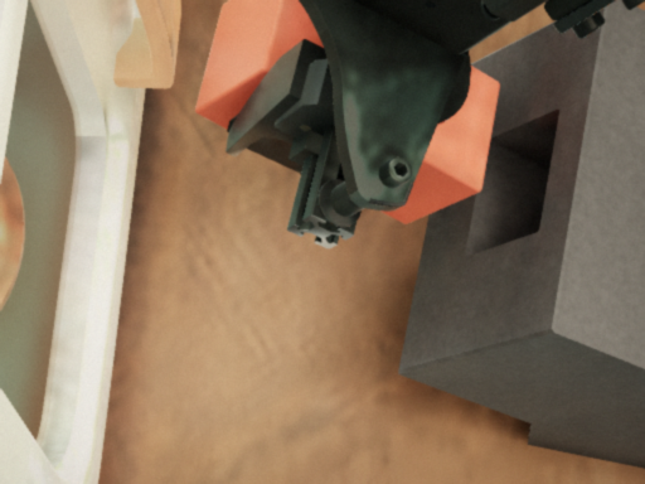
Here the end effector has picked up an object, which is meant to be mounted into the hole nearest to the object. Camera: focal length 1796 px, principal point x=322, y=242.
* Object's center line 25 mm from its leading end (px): x=368, y=107

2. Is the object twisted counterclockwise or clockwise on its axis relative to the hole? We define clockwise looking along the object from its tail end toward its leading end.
Counterclockwise
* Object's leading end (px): x=453, y=155

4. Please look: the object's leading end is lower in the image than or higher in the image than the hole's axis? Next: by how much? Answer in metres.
0.0007 m higher
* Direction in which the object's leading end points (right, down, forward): [0.79, 0.40, 0.46]
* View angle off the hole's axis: 60.4°

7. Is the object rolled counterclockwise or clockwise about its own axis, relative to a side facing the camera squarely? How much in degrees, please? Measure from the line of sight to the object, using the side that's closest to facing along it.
35.1° counterclockwise

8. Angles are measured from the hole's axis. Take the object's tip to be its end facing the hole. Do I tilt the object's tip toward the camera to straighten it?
Yes.

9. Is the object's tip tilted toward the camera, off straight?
No.
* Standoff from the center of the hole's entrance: 0.0106 m
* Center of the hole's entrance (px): x=511, y=184
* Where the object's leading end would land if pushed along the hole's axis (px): x=490, y=171

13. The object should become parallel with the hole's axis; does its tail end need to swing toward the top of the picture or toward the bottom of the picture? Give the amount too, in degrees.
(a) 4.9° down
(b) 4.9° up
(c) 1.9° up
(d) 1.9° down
a

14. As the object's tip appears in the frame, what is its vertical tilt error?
Tip tilted down
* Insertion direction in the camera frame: [0.84, 0.34, 0.42]
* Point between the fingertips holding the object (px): x=278, y=92

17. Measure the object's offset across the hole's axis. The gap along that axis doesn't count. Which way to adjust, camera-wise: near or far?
Near.

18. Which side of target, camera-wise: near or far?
Far.
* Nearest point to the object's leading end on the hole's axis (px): x=473, y=167
